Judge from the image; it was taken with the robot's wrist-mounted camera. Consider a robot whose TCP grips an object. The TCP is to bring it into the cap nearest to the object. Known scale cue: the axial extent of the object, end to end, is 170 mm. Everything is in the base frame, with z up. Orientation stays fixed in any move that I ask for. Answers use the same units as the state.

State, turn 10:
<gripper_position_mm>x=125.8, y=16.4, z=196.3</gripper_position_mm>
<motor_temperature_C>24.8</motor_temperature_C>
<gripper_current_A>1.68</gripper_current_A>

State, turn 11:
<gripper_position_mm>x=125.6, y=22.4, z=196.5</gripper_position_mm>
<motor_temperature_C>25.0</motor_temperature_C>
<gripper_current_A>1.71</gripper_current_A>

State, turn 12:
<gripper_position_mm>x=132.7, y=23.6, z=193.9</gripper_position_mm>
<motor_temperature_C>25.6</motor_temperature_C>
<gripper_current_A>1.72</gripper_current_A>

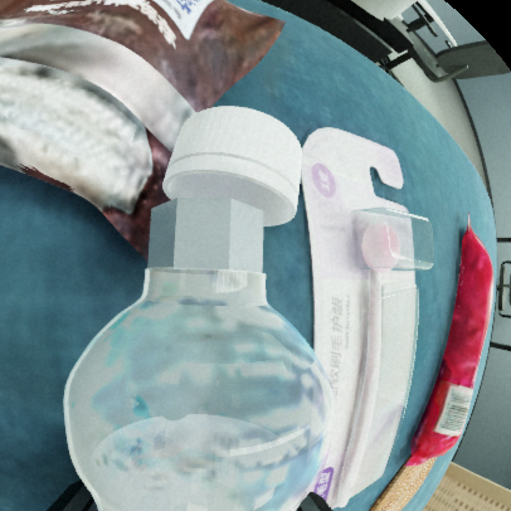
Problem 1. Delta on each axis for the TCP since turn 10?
x=6.9, y=7.2, z=-2.4
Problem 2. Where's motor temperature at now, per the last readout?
25.6 C
